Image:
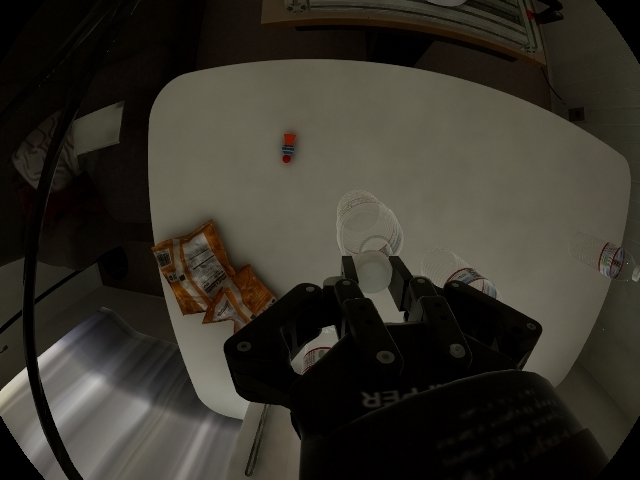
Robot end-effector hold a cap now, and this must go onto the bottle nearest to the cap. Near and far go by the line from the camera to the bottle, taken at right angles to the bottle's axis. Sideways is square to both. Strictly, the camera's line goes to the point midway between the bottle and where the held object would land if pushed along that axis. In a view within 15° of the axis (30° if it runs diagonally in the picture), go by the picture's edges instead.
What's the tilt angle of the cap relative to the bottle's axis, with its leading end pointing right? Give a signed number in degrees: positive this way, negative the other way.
-1

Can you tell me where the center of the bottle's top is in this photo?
(378, 256)

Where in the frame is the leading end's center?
(369, 269)

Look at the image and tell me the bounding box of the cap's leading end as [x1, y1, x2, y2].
[349, 249, 390, 287]

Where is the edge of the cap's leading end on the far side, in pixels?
(376, 285)

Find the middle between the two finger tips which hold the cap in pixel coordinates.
(369, 268)

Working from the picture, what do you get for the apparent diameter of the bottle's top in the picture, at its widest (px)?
30 px

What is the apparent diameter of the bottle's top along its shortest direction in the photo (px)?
27 px

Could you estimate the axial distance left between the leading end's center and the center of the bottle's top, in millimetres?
18.5 mm

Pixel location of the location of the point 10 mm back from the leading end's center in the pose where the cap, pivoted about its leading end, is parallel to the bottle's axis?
(371, 275)

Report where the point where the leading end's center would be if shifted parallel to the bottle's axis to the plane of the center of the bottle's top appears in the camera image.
(366, 259)
